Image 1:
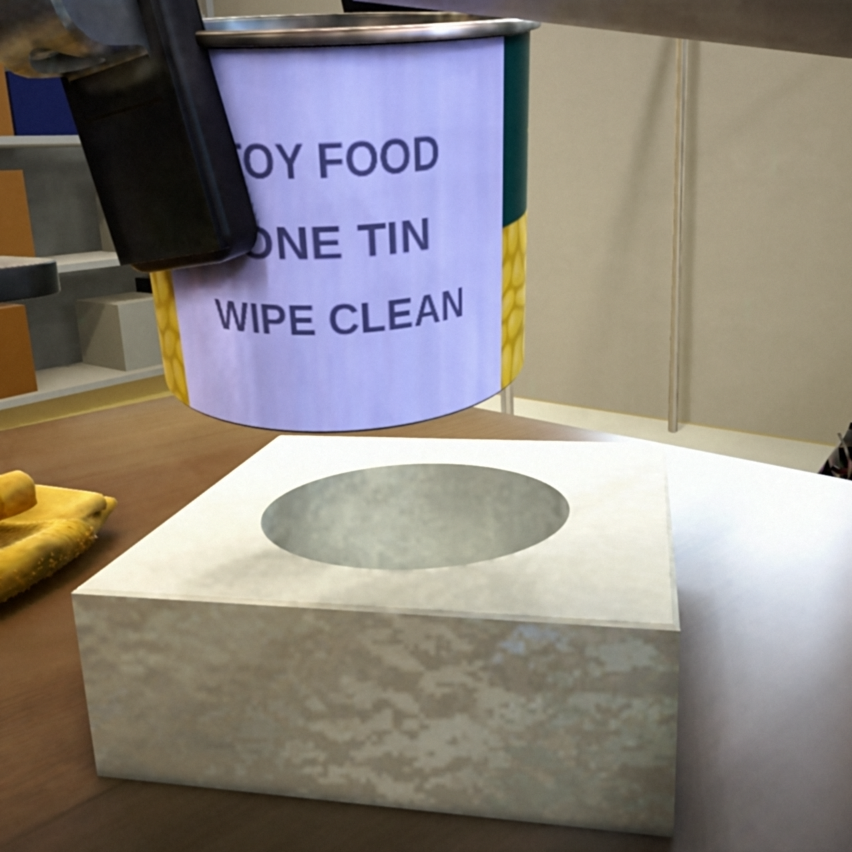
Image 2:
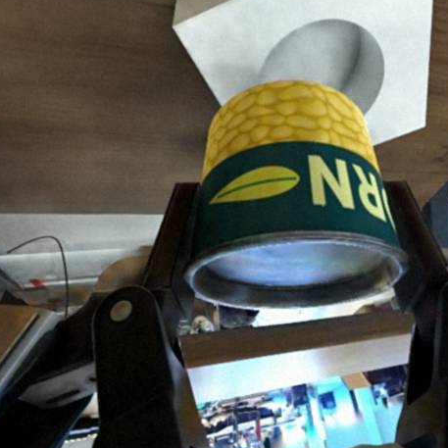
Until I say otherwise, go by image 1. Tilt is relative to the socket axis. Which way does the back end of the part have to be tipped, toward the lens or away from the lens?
Away from the lens
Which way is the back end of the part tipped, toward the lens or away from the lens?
Toward the lens
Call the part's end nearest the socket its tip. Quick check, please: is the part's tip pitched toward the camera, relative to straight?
No
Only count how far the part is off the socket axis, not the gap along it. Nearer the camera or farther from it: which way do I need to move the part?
Farther from it.
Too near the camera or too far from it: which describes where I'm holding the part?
Too near the camera.
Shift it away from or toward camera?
Away
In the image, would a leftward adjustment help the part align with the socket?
No
